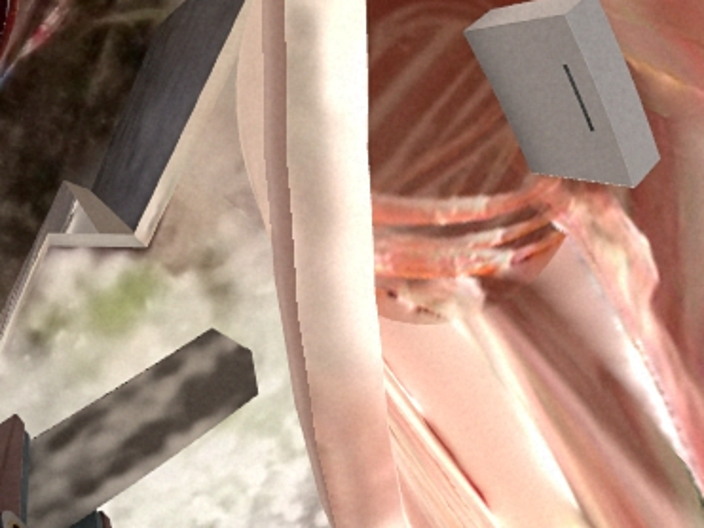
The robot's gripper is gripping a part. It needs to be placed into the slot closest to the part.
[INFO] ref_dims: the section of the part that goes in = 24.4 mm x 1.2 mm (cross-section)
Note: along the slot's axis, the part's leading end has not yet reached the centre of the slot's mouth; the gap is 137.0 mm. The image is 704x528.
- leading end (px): [251, 350]
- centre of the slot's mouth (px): [579, 98]
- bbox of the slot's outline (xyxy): [562, 64, 595, 131]
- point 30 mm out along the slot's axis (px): [527, 147]
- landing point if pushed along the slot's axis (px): [570, 82]
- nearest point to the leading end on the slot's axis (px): [263, 368]
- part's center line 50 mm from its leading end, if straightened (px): [102, 458]
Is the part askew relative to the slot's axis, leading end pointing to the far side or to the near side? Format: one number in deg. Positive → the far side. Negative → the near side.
-4
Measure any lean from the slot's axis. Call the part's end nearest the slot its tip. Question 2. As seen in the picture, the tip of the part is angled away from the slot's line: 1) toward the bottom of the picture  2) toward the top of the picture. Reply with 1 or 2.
1
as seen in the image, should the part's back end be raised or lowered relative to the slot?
it should be lowered.
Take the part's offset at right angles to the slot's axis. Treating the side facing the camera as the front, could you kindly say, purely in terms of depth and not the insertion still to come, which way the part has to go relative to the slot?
Toward the back
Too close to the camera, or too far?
Too close.
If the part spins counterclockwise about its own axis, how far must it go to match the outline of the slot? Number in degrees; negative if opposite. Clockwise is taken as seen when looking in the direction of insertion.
-1
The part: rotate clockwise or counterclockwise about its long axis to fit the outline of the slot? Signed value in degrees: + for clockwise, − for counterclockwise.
1
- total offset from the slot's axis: 6 mm
